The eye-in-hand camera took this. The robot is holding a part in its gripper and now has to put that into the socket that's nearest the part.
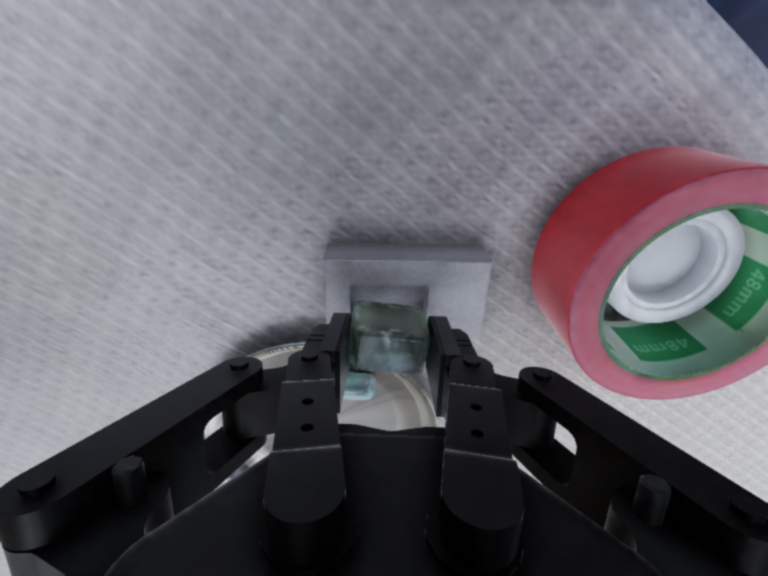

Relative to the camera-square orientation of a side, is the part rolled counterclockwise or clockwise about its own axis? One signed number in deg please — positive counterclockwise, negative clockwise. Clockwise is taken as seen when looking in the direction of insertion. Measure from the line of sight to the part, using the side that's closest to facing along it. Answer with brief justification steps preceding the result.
Across its leading end, its midline runs from (354, 316) to (419, 323)
Square to the camera, that would run from (354, 320) to (420, 319)
So it's rolled about 9° clockwise
Answer: -9

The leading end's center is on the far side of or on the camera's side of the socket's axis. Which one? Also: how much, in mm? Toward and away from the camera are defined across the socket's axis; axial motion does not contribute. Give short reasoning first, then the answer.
Leading end at (387, 319), socket at (387, 307)
Gap along the axis ≈ 10.3 mm
Pushed straight in, it lands at (387, 307)
Its miss has a component of 0.2 px towards the camera
Scale that way ≈ 1.86 px/mm
Offset = 0.2 / 1.86 = 0.1 mm
Answer: Camera's side, 0.1 mm

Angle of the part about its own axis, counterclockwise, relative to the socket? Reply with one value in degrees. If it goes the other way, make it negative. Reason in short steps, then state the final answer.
Across its leading end, its midline runs from (354, 316) to (419, 323)
Matched to the socket, that would run from (354, 319) to (420, 320)
So it's rolled about 7° clockwise
Answer: -7

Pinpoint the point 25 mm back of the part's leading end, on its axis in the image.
(388, 355)

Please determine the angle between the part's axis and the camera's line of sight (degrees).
33°

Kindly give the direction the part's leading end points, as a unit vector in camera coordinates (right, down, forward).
[0.00, -0.47, 0.88]
